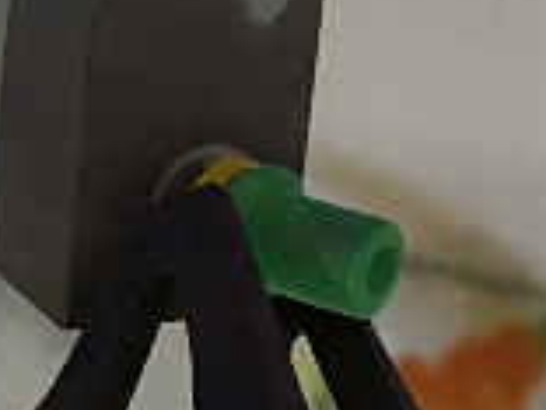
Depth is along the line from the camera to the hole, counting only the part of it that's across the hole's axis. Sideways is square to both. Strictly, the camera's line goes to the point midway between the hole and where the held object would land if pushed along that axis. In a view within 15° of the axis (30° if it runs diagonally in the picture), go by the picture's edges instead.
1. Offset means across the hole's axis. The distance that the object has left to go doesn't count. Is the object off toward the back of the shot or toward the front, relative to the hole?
Toward the front
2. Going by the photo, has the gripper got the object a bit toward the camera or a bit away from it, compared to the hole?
A bit toward the camera, 6.0 mm.
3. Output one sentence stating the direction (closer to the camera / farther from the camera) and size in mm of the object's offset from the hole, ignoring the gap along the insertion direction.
The object is 6.0 mm closer to the camera.
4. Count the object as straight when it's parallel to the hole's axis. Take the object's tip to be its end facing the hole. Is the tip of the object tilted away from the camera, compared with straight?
No
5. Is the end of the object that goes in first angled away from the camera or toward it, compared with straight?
toward
